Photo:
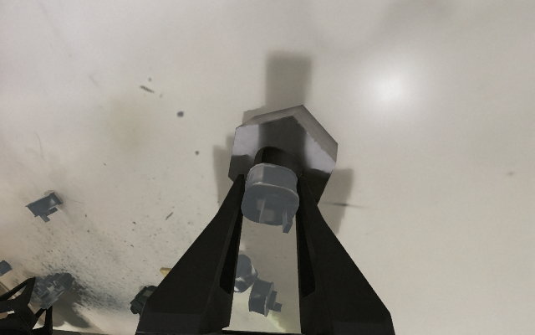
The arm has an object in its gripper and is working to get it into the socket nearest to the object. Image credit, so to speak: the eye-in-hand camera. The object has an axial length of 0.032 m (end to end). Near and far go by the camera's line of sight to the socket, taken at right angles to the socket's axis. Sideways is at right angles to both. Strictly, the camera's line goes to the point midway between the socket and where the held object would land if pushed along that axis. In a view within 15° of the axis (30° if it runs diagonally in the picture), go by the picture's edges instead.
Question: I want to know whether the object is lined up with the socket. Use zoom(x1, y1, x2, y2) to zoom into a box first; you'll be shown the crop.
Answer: zoom(200, 120, 350, 270)
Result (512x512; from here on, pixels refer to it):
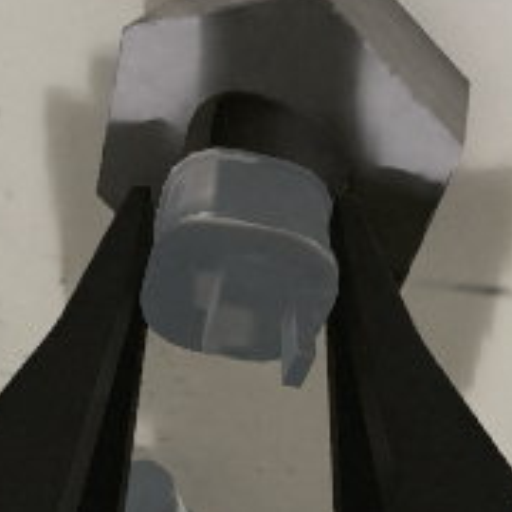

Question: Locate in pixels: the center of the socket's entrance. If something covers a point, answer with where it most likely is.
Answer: (260, 174)

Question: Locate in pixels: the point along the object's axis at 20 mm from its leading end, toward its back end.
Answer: (238, 298)

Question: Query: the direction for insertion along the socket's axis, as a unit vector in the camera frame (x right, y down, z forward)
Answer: [0.31, -0.43, 0.85]

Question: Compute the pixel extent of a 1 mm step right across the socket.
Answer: 5.1

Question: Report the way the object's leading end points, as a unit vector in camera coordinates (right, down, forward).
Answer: [0.04, -0.57, 0.82]

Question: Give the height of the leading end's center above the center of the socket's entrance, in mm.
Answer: 11.7

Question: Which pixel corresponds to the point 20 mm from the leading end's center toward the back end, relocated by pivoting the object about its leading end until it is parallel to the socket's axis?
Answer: (205, 281)

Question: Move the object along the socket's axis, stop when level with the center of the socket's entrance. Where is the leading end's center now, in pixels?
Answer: (258, 191)

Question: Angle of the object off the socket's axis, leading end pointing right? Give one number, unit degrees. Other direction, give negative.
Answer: -18

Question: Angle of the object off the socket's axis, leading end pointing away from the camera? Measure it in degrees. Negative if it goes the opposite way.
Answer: -1

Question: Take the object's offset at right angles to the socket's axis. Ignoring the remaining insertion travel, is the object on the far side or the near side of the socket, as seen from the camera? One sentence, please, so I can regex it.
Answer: It is on the far side.
